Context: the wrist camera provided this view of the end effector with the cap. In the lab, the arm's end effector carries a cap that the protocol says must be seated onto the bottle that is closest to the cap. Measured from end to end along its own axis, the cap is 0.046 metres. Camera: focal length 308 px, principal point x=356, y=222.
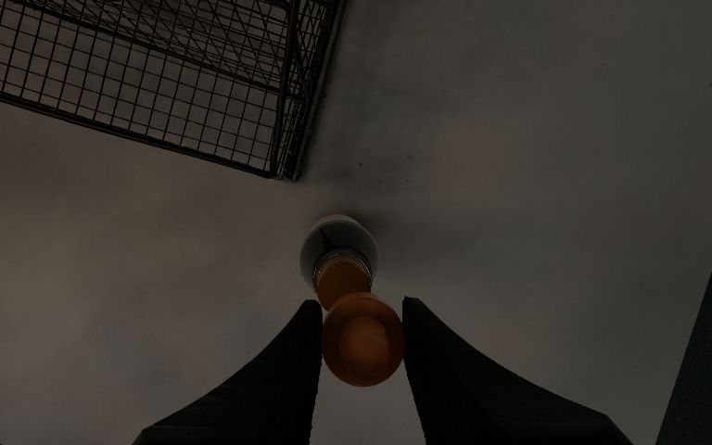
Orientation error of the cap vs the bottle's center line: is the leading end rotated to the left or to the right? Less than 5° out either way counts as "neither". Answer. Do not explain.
neither

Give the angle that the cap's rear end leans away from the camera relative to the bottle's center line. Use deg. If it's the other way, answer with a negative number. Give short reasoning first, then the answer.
If it were straight, the cap would be seen about 25° from end-on
It's seen about 10° from end-on
Its rear end leans 25 - 10 = 15° nearer to the camera, so its leading end points further from the camera
Answer: -15

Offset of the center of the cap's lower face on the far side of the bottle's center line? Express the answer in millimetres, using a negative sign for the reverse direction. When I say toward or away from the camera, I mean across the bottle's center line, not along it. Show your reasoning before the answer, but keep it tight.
Leading end at x=361, y=331, bottle at x=344, y=290
Gap along the axis ≈ 20.9 mm
Pushed straight on, it lands at x=356, y=312
Its miss has a component of 23.5 px further from the camera
Scale that way ≈ 2.06 px/mm
Offset = 23.5 / 2.06 = 11.4 mm
Answer: 11.4

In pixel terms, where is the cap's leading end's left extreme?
x=323, y=339

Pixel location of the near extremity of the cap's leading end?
x=353, y=292

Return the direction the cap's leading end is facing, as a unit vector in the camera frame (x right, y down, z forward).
[-0.02, 0.16, 0.99]

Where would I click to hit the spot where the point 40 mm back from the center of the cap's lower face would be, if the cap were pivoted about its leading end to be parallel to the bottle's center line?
x=376, y=393
